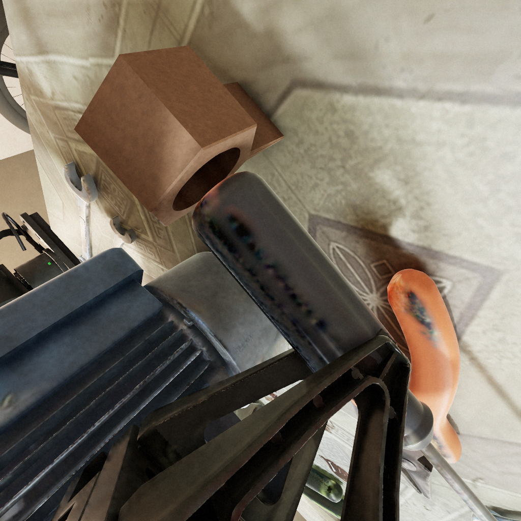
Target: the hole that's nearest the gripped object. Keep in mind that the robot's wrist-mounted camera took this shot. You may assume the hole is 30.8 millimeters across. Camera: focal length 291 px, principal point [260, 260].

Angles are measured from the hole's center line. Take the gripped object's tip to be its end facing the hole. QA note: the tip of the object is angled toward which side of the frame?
Right
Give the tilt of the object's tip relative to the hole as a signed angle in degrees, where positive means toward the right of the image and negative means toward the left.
+2°
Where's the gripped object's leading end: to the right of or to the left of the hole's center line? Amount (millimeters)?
0 mm
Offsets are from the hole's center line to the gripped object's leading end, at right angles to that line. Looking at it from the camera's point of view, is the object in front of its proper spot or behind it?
front
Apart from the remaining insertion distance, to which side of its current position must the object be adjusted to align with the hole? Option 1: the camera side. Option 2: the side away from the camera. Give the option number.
2
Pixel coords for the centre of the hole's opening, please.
[207, 180]
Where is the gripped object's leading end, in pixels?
[216, 191]
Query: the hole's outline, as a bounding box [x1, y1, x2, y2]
[172, 147, 240, 210]
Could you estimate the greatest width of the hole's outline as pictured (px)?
89 px
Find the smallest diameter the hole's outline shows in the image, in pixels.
25 px
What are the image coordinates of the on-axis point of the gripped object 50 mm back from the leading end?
[312, 306]
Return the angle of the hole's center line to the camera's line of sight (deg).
75 degrees
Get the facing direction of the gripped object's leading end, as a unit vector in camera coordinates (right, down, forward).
[-0.64, -0.77, -0.05]
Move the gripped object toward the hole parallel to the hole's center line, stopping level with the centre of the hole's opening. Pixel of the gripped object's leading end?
[204, 177]
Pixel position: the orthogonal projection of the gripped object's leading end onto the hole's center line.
[219, 194]
